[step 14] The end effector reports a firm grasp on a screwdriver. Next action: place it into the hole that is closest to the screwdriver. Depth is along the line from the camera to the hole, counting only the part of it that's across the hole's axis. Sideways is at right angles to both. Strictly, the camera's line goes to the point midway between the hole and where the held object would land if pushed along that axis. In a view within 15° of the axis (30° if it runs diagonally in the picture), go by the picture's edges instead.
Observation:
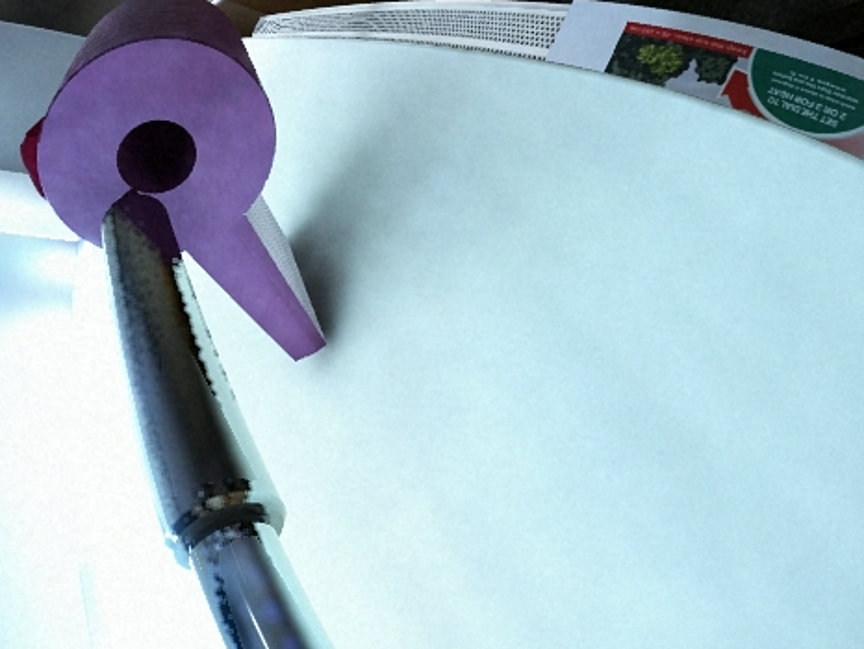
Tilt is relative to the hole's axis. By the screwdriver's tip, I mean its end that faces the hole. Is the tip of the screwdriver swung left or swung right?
It's swung left.
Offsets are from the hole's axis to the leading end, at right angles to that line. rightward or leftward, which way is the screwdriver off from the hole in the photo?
leftward
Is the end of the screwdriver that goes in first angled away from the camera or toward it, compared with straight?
away
